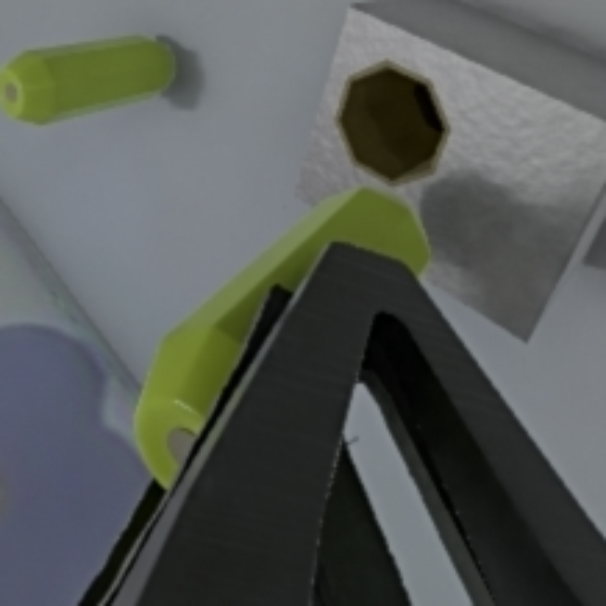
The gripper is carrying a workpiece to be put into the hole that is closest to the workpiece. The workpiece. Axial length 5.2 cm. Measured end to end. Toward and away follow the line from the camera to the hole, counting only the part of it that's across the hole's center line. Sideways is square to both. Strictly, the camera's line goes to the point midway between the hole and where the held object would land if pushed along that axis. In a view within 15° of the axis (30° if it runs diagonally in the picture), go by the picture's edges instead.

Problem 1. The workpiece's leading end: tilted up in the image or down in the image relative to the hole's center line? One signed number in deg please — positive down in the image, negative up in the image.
-7

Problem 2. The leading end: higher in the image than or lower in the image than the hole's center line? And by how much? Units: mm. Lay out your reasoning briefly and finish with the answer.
Leading end at (385, 228), hole at (389, 124)
Gap along the axis ≈ 15.5 mm
Pushed straight in, it lands at (427, 199)
Its miss has a component of 83.6 px down in the image
Scale that way ≈ 5.57 px/mm
Offset = 83.6 / 5.57 = 15.0 mm
=> 15.0 mm lower

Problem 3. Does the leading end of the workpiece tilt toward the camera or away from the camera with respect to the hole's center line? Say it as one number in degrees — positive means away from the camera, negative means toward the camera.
3
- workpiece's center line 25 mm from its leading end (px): (313, 309)
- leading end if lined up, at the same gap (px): (344, 144)
